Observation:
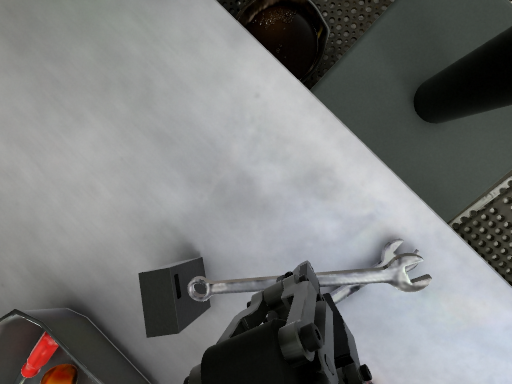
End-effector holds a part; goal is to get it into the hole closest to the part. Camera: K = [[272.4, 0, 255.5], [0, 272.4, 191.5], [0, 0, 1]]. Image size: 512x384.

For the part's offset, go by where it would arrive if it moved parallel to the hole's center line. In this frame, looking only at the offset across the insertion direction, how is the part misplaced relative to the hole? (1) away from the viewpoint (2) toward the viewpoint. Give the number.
2

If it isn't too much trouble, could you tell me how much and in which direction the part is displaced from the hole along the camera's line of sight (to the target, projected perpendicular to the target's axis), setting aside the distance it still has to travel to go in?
9.9 mm toward the camera

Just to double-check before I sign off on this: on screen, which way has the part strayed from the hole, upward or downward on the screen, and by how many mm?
Downward, 4.0 mm

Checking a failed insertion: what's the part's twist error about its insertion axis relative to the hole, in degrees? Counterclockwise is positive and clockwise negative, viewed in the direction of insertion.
18°

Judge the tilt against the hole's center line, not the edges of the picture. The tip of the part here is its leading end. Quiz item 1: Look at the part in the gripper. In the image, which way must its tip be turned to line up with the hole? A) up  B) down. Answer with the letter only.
B
